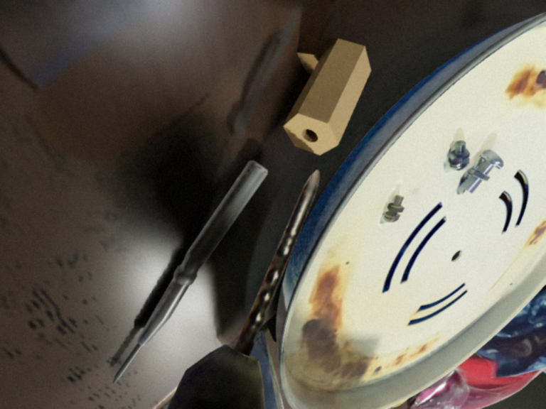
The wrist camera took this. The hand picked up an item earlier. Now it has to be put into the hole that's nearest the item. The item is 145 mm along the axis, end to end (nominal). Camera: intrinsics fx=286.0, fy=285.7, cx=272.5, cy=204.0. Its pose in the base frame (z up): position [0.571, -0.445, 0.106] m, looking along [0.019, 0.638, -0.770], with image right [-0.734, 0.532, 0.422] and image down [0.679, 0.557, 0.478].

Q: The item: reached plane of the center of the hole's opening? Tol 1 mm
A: no
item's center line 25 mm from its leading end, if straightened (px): [284, 243]
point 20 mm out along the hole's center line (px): [280, 193]
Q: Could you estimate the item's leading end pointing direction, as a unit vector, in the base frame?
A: [-0.86, -0.01, -0.52]
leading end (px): [317, 171]
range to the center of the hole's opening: 8.4 cm
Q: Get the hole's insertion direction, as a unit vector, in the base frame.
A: [-0.86, 0.00, -0.51]
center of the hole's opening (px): [309, 135]
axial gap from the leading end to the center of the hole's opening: 3.9 mm
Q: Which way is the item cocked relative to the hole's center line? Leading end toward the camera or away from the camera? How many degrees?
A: 0 degrees
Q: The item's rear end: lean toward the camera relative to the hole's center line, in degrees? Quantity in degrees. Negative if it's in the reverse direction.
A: 0
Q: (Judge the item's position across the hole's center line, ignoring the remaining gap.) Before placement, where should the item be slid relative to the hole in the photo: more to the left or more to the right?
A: It should be slid more to the left.
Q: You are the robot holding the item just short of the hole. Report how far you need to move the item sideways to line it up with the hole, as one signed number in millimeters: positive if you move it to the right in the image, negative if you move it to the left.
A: -6.6 mm
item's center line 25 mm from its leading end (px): [286, 243]
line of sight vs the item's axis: 58 degrees
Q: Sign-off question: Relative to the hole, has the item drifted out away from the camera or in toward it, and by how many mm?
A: Out away from the camera, 8.8 mm
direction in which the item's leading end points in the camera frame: [0.40, -0.84, 0.37]
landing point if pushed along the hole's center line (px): [322, 161]
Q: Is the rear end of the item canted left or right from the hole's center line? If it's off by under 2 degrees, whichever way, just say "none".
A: none
